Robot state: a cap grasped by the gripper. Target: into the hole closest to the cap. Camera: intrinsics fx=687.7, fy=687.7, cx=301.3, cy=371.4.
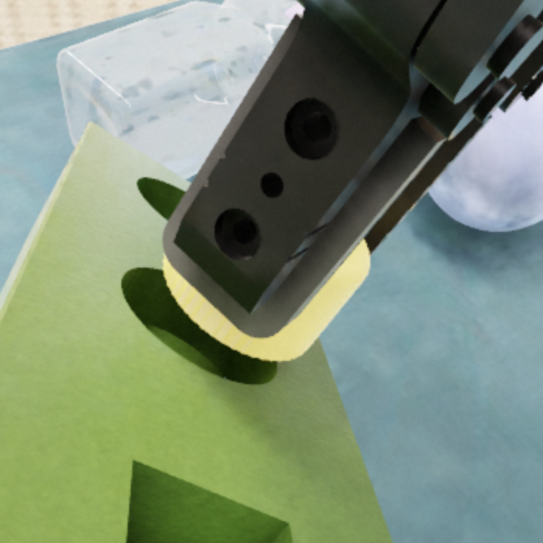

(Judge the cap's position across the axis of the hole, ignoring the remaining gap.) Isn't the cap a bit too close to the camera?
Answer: No
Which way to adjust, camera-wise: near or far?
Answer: Near.
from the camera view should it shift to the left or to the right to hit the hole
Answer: to the left
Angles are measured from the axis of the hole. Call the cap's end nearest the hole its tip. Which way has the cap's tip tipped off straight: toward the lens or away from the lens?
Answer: Away from the lens, by 12°.
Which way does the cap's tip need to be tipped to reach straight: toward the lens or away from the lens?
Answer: Toward the lens, by 12°.
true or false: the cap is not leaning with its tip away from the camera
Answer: false
